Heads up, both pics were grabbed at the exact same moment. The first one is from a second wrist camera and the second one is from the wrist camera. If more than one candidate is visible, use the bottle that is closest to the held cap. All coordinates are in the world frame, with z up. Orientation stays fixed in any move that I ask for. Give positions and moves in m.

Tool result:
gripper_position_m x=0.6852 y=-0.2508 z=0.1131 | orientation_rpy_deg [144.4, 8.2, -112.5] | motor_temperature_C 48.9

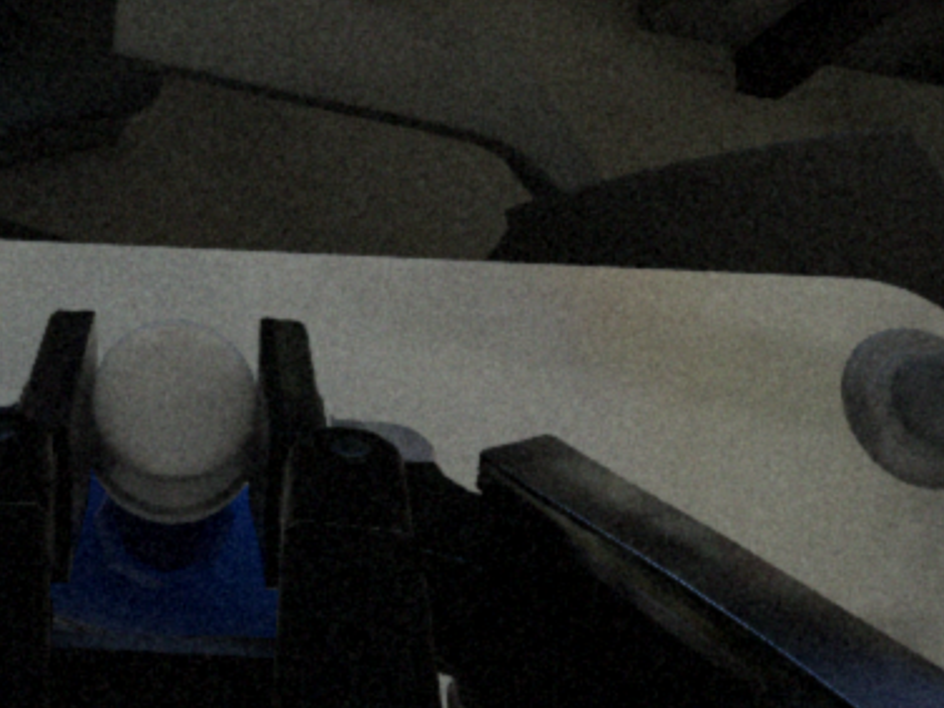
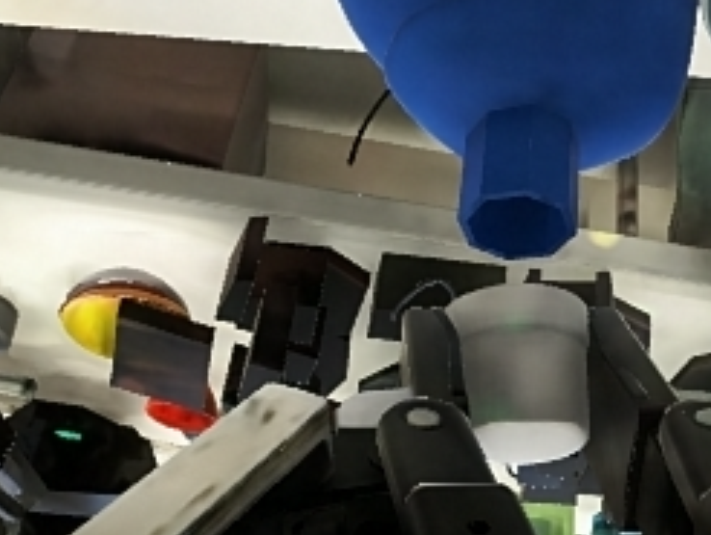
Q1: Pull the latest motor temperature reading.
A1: 48.9 C
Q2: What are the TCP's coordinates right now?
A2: x=0.6852 y=-0.2508 z=0.1131
